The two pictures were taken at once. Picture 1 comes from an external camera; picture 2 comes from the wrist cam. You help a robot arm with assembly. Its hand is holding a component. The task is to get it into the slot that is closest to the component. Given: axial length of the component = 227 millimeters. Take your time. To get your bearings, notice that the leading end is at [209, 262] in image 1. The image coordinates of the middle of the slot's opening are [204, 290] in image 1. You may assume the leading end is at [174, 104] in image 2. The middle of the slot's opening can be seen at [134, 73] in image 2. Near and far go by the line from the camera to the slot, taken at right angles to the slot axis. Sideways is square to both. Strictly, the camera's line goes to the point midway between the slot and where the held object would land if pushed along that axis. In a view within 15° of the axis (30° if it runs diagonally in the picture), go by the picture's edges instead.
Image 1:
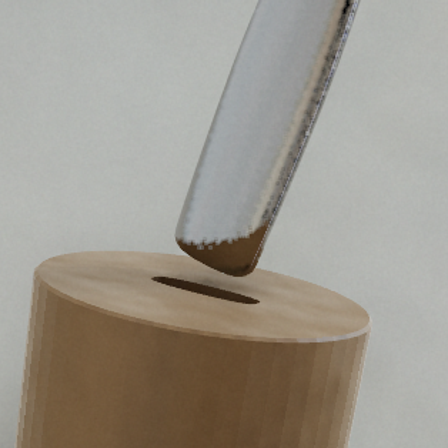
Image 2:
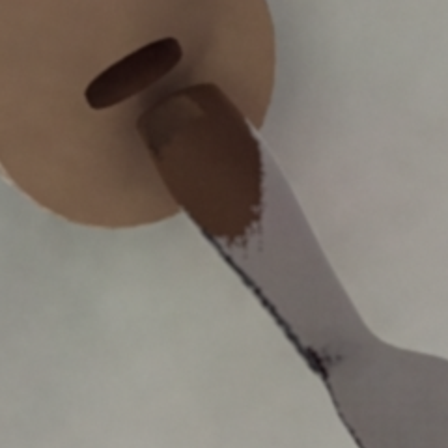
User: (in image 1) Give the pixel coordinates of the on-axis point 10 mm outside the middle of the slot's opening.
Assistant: [212, 238]

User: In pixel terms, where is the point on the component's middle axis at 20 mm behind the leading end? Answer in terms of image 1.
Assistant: [245, 168]

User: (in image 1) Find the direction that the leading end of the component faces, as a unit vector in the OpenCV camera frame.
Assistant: [-0.34, 0.85, 0.40]

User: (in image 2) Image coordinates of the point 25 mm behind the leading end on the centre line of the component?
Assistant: [202, 144]

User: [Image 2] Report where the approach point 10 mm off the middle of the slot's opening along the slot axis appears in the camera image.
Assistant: [154, 82]

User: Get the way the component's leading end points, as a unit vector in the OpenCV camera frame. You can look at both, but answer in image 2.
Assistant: [-0.31, -0.31, 0.90]

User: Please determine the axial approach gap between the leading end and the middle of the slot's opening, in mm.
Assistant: 3

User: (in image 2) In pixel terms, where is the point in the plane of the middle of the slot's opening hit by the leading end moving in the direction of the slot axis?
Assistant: [167, 100]

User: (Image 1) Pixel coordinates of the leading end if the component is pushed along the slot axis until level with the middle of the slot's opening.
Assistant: [207, 280]

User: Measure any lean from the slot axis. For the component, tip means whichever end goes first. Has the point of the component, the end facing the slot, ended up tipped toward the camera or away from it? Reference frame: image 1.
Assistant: Away from it

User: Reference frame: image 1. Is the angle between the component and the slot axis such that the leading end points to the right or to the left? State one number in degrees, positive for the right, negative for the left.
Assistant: -11.4

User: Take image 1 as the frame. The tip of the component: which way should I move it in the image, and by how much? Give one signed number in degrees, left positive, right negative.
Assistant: -11.4°

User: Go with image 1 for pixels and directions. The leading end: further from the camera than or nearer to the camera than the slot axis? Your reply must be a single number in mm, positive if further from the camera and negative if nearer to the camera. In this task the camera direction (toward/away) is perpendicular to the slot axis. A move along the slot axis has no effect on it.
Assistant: +10
